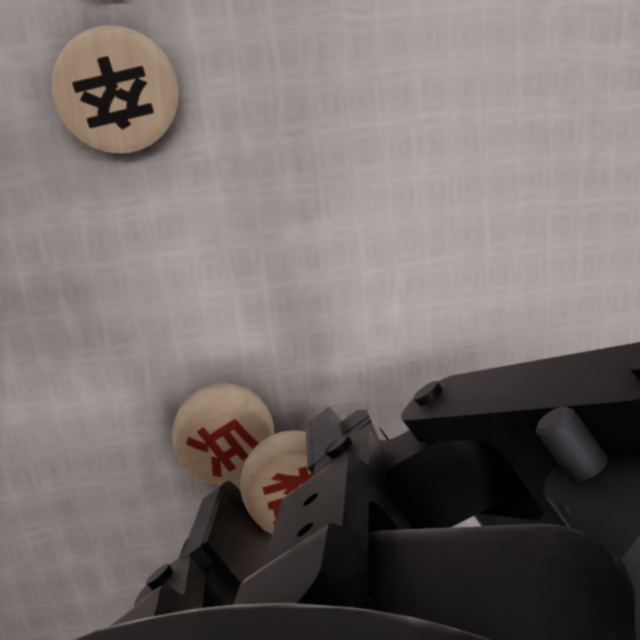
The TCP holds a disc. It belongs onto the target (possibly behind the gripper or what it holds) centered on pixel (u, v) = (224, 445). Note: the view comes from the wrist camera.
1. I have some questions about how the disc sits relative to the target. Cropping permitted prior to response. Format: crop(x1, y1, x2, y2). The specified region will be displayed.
crop(70, 270, 410, 610)
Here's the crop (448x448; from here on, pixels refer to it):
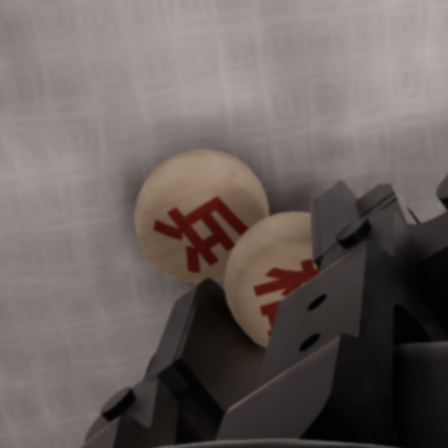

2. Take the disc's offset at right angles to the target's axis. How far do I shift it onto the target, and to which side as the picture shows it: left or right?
14.8 mm to the left

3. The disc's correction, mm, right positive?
-14.8 mm

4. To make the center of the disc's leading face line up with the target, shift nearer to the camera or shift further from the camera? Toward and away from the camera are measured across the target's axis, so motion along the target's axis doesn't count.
Nearer

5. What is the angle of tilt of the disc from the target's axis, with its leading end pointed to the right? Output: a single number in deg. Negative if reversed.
-1

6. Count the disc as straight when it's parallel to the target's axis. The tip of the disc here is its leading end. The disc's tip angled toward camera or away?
away

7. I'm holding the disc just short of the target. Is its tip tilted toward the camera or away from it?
Away from the camera.

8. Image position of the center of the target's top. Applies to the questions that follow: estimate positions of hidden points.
(203, 231)

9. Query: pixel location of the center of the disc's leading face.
(290, 266)

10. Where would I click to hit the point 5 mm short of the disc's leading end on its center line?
(293, 280)

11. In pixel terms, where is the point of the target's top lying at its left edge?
(138, 240)

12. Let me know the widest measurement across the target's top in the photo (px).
129 px

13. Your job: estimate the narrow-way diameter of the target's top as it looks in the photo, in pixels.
110 px

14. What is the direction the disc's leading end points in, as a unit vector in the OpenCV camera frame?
[-0.16, -0.30, 0.94]

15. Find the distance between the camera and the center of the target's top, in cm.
18.6 cm

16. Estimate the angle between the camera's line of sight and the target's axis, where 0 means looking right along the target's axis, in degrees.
31°

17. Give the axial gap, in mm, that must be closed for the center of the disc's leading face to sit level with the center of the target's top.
2.7 mm

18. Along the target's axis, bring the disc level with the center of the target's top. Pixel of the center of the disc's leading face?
(288, 258)
